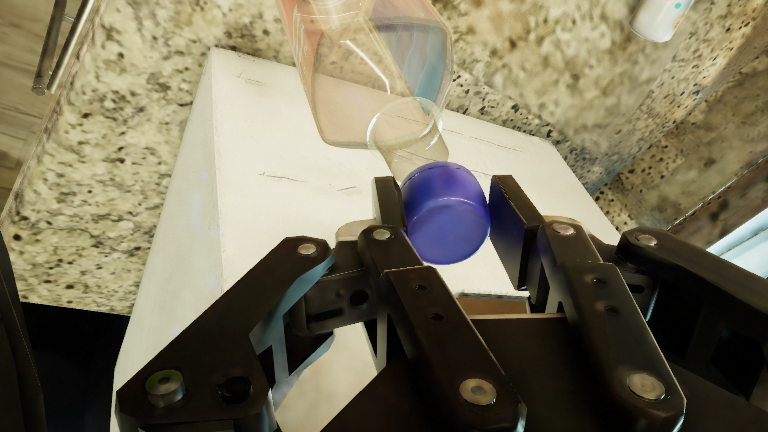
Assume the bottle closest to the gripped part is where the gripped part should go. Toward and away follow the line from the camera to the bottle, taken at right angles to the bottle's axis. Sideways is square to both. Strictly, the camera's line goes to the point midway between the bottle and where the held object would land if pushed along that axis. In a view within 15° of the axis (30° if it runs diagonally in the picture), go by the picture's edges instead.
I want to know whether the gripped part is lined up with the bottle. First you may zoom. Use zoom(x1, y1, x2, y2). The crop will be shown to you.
zoom(380, 100, 540, 260)
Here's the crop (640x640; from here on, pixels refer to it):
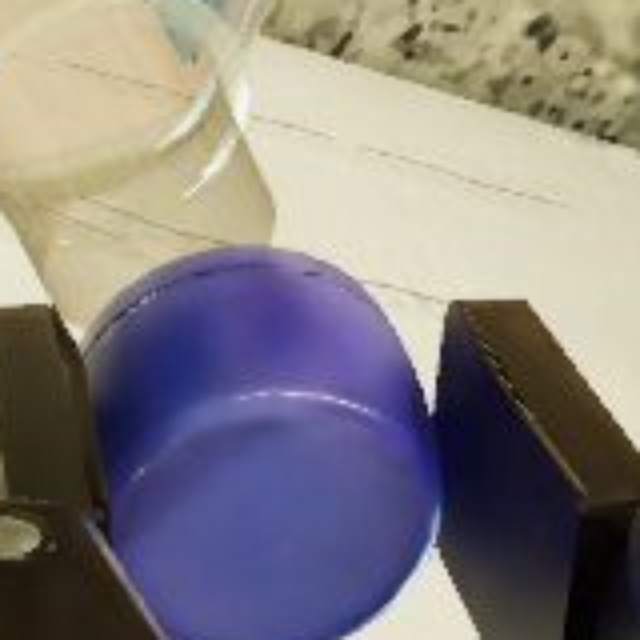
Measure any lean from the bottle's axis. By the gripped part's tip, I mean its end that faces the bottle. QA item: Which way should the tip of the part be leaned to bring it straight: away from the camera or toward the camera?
The tip should be leaned 16° toward the camera.
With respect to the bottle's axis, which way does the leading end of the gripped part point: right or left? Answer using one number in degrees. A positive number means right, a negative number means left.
8
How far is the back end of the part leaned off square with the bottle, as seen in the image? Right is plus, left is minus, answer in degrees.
-8°
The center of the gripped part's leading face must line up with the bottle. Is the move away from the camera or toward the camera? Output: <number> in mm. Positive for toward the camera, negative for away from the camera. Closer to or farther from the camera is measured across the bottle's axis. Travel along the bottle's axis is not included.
0.1
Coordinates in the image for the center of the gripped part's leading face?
(231,384)
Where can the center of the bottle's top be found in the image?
(161,248)
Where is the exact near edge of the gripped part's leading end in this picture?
(172,253)
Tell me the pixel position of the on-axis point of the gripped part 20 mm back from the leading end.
(265,525)
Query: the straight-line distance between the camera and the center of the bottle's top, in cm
19.6 cm
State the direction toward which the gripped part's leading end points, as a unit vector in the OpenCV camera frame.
[-0.06, -0.60, 0.80]
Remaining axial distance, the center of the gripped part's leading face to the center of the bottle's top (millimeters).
18.4 mm
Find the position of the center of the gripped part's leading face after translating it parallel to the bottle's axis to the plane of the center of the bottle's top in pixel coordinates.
(162,248)
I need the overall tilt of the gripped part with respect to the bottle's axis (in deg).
18 degrees
